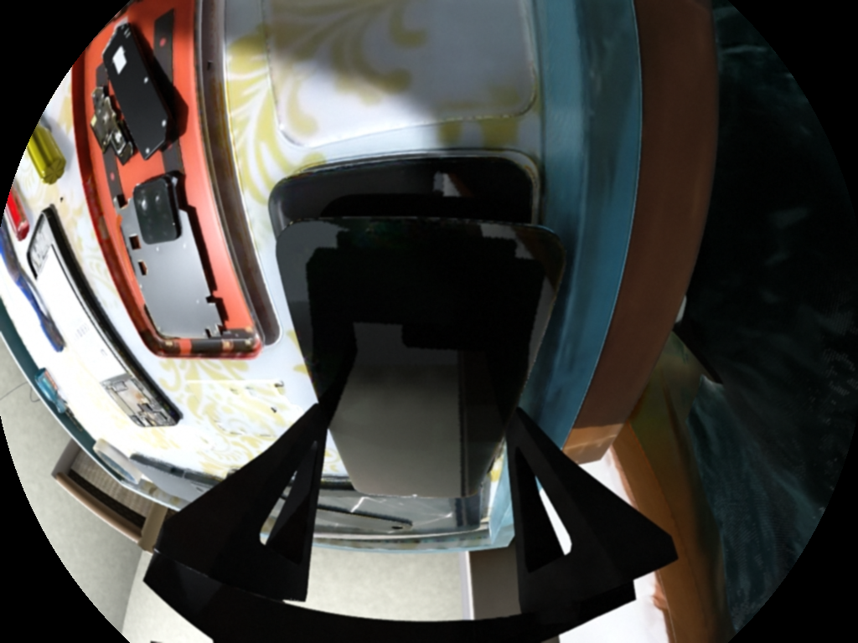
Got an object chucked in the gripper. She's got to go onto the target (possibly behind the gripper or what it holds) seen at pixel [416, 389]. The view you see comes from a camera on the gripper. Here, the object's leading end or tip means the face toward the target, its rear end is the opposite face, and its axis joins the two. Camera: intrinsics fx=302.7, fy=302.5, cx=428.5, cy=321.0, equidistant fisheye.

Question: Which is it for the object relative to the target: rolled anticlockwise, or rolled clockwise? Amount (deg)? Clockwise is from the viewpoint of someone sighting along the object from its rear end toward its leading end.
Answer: clockwise, 5°
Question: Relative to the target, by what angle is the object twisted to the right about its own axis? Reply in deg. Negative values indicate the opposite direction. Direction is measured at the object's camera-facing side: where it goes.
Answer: 5
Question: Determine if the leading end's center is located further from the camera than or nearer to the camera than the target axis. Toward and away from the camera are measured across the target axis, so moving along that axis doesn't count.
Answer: further
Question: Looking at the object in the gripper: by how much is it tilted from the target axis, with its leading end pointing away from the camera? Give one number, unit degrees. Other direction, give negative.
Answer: -3
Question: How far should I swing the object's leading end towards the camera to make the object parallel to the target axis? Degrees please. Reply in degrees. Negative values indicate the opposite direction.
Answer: -3
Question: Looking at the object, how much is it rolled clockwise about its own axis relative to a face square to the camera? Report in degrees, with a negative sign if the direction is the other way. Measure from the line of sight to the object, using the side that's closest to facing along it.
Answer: -1
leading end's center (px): [416, 425]
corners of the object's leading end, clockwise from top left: [272, 219], [571, 229], [475, 494], [356, 490]
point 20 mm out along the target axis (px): [415, 431]
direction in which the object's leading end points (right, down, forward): [0.01, -0.61, 0.80]
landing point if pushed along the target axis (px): [416, 408]
